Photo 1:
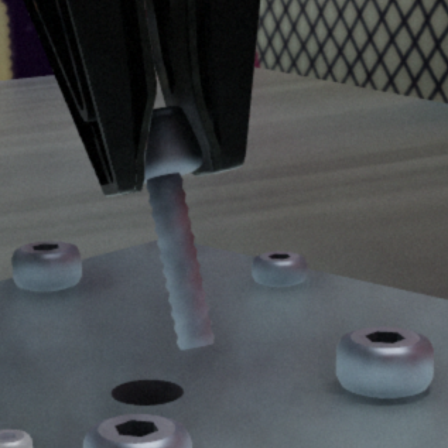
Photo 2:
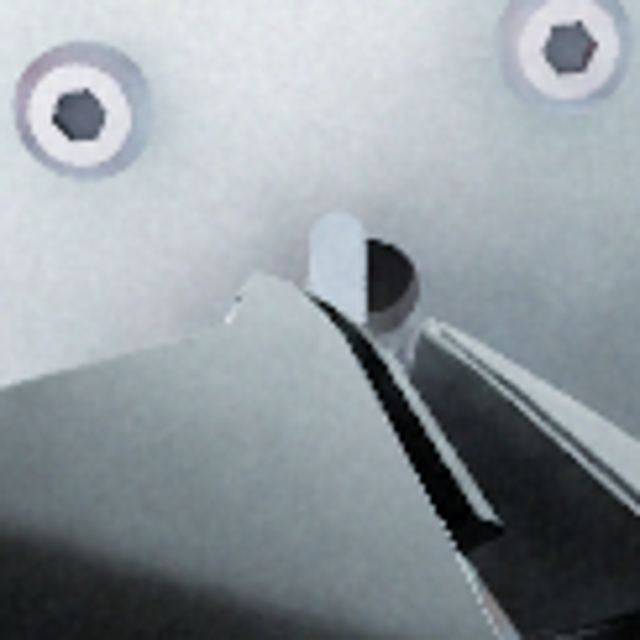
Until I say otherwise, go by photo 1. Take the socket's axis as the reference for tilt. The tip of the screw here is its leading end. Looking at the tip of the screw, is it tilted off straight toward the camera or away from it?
Toward
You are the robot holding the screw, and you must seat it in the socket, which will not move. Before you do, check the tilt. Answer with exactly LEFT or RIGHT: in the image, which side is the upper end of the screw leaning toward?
LEFT
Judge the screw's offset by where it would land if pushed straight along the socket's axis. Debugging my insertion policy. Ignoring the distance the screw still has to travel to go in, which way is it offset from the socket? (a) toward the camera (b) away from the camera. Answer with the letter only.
a
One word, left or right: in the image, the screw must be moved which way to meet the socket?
left
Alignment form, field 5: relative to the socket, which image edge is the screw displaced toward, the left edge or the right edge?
Right edge
